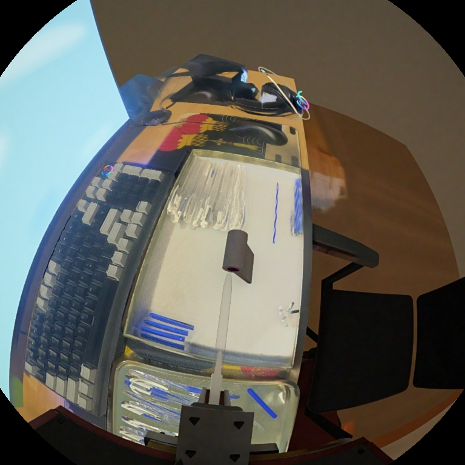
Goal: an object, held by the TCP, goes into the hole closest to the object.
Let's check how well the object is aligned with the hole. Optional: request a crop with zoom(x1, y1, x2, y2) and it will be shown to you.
zoom(180, 240, 280, 340)
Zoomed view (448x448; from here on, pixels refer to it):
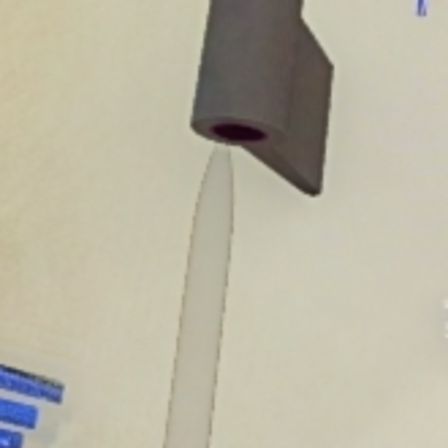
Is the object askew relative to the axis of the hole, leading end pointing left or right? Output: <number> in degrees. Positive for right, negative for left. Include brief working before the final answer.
Leading end at (222, 147)
50 mm back along its center line: (196, 360)
If it were straight, that would be at (190, 364)
The difference has a component of 5.7 px right
At about 4.84 px/mm, that's 5.7 / 4.84 = 1.2 mm
Its rear end leans asin(1.2 / 50) = 1° that way, so its leading end points left
=> -1
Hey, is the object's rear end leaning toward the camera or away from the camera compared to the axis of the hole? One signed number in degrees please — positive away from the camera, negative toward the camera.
-11
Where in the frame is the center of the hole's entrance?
(238, 133)
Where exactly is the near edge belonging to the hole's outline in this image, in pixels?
(240, 125)
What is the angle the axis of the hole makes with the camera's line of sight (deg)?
73
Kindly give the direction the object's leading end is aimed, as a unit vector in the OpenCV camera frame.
[0.10, -0.77, 0.63]
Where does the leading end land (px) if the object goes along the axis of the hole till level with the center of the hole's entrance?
(223, 137)
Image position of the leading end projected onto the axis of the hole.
(237, 143)
